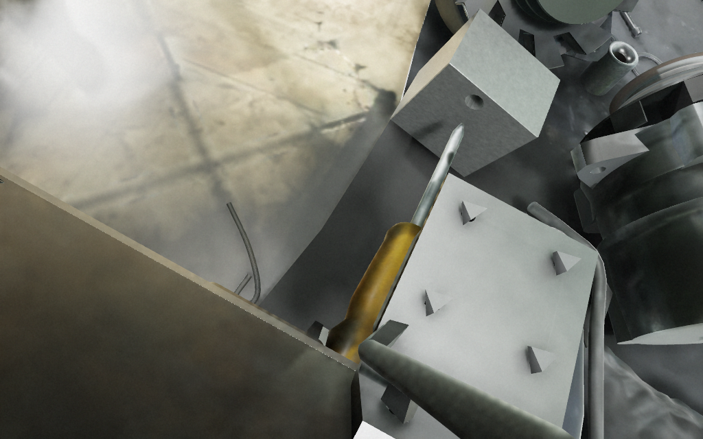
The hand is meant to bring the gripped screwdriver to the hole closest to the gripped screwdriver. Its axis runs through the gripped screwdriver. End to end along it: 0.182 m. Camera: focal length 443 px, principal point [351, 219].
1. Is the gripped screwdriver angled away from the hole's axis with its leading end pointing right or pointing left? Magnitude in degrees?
1° left

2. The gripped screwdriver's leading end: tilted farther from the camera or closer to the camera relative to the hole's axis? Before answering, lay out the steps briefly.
Leading end at [462, 124]
50 mm back along its center line: [435, 182]
If it were straight, that would be at [429, 190]
The difference has a component of 8.5 px closer to the camera
At about 1.09 px/mm, that's 8.5 / 1.09 = 7.8 mm
Its rear end leans asin(7.8 / 50) = 9° that way, so its leading end points farther from the camera
Final answer: Farther

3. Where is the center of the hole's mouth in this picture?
[474, 102]

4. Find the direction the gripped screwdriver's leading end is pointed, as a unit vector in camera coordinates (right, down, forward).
[0.41, -0.72, 0.56]

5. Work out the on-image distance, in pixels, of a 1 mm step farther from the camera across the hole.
1.3

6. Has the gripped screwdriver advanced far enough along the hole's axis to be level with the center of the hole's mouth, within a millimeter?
No

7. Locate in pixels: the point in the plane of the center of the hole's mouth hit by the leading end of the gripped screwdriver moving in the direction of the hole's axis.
[472, 104]
